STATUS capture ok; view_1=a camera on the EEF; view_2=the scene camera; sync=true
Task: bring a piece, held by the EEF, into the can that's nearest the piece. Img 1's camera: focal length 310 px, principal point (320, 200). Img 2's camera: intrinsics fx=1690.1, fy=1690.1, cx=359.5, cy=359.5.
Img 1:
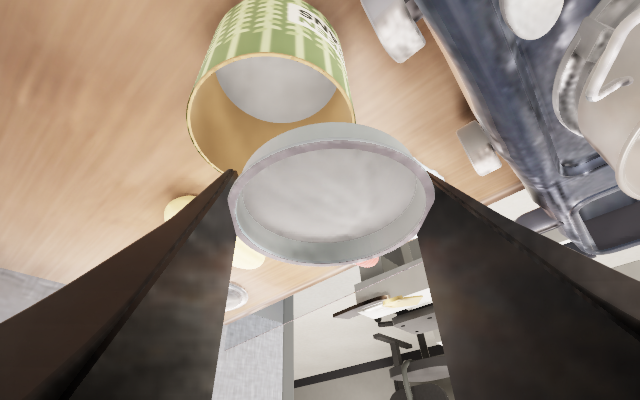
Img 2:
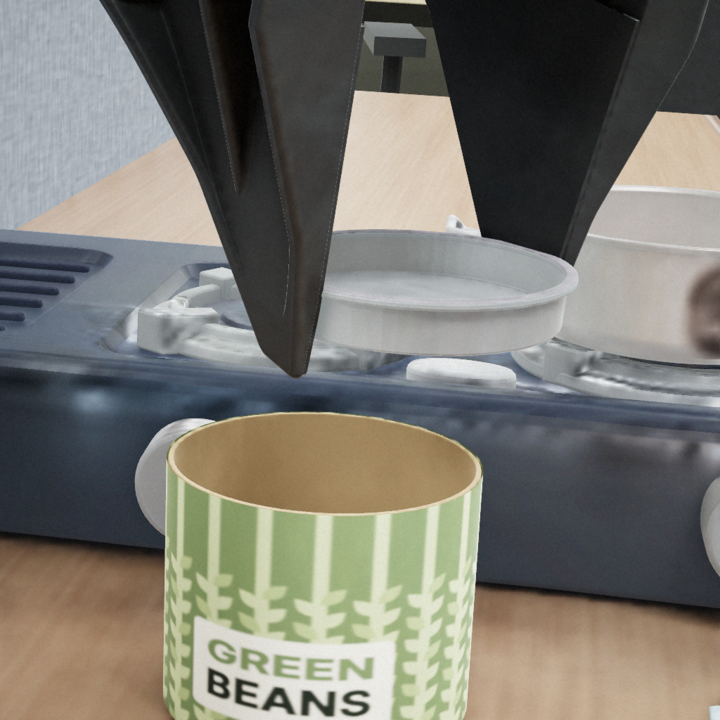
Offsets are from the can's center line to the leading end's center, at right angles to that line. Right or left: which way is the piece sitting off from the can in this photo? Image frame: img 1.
right

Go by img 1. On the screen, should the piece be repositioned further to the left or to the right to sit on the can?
It should be repositioned further to the left.

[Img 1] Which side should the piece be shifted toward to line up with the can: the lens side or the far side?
the lens side
